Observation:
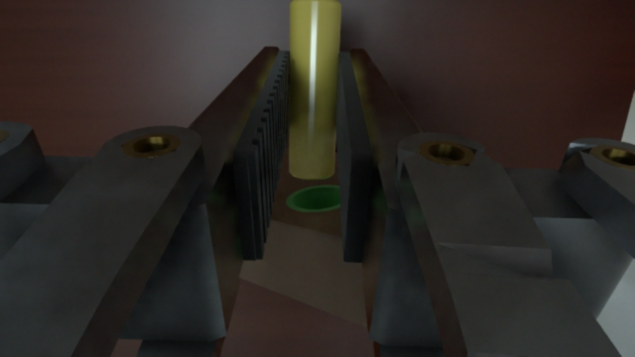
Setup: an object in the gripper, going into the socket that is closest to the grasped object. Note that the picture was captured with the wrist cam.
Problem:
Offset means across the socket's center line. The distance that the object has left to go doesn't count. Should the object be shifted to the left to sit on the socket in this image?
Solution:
No

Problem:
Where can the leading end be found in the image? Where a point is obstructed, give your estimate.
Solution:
[311, 177]

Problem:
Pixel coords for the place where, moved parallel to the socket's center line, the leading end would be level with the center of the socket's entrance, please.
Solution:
[314, 197]

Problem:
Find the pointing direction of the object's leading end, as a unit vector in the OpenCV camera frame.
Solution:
[-0.03, 0.95, 0.31]

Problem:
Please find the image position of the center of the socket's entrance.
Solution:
[319, 197]

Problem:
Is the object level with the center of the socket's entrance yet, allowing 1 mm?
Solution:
no

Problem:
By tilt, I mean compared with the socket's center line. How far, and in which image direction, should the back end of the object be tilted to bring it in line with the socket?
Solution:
8° to the left

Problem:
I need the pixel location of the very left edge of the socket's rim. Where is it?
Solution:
[292, 200]

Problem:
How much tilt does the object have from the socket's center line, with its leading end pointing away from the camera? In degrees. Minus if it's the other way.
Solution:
-2

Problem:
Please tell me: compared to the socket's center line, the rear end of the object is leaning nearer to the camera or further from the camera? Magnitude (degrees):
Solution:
further, 2°

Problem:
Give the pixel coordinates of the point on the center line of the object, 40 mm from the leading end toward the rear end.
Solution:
[314, 40]

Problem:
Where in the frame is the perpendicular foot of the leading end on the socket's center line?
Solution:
[317, 177]
